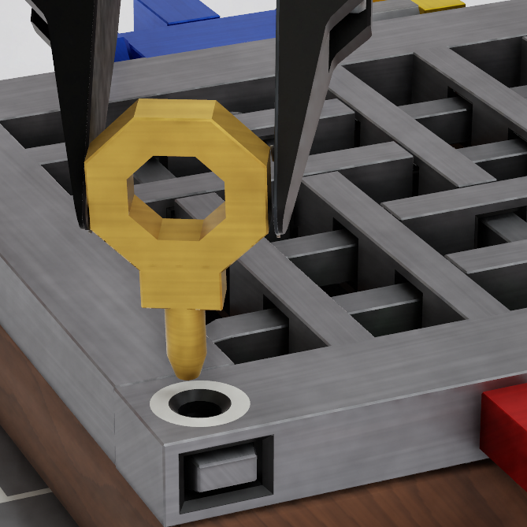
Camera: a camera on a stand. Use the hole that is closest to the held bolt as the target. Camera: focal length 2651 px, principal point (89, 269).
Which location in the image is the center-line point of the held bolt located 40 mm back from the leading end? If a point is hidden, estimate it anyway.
(176, 142)

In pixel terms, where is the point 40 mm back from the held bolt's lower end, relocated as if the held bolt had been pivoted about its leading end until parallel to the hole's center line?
(185, 126)

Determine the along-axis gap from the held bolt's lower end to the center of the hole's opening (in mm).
3 mm

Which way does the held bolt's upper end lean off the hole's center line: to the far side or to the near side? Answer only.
near side

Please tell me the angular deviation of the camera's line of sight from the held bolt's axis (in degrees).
55°

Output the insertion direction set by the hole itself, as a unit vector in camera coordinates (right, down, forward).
[0.02, 0.91, 0.42]

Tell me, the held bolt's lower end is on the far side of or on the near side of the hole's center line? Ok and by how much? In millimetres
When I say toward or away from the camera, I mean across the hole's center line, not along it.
far side, 3 mm

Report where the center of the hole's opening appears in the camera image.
(199, 403)

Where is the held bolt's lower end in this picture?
(187, 374)
